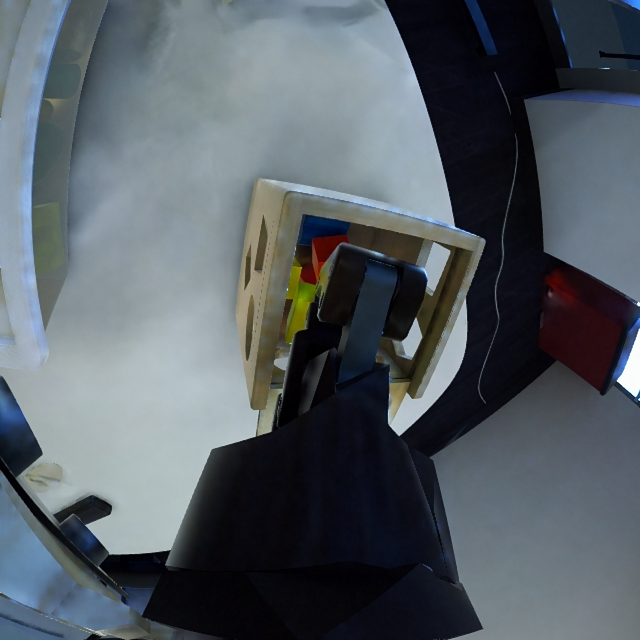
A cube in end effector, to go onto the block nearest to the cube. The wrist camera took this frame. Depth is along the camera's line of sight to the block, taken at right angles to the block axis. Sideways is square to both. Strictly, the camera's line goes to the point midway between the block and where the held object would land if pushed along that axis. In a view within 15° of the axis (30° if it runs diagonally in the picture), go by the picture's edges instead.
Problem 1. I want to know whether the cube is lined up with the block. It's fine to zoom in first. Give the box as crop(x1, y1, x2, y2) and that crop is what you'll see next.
crop(240, 230, 360, 350)
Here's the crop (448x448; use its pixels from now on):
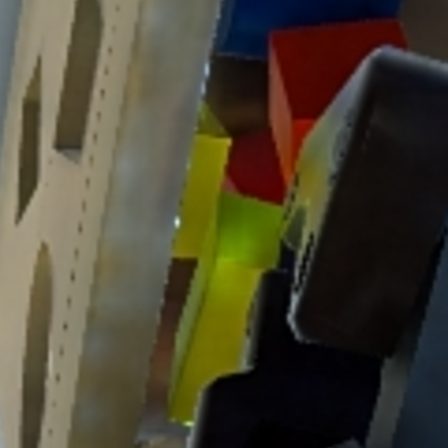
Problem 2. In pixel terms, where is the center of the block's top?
[154, 195]
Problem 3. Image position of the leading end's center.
[277, 285]
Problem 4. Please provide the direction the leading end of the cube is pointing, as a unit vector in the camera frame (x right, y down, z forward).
[-0.04, -0.46, 0.89]
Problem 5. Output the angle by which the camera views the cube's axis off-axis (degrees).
24.8
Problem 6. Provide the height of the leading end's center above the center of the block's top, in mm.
46.8
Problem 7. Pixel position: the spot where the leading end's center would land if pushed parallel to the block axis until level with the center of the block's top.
[215, 190]
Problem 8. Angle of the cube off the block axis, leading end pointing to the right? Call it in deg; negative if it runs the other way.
12.5
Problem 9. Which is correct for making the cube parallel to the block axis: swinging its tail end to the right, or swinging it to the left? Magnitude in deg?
12.5 degrees right
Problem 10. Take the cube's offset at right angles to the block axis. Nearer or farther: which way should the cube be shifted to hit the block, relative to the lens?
Nearer
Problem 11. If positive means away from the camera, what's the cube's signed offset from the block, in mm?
+6.3 mm
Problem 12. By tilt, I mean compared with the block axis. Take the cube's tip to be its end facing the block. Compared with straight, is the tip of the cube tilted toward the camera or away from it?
The tip is tilted 8.6° away from the camera.
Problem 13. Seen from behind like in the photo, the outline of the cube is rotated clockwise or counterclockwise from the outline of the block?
clockwise
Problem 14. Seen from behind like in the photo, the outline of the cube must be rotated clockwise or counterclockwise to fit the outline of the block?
counterclockwise
